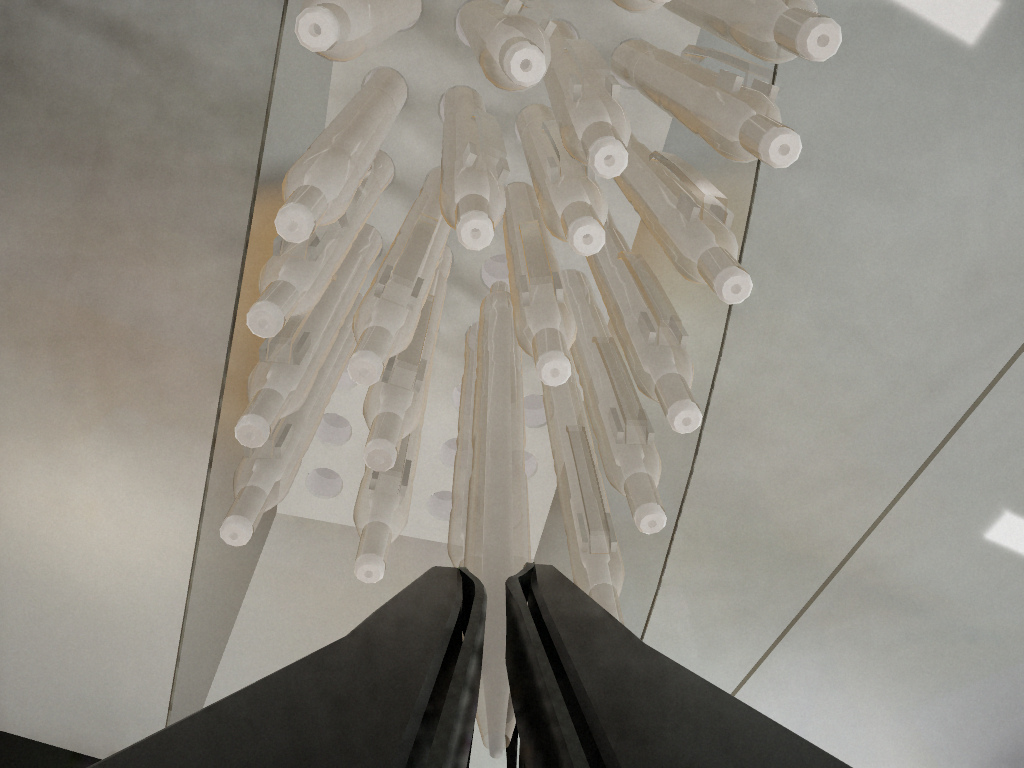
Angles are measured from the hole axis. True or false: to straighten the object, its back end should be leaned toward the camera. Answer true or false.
false

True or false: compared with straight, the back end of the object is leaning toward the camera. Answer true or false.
true

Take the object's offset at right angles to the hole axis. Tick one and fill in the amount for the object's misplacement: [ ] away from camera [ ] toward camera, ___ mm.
Away from camera, 3.4 mm

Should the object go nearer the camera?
Yes
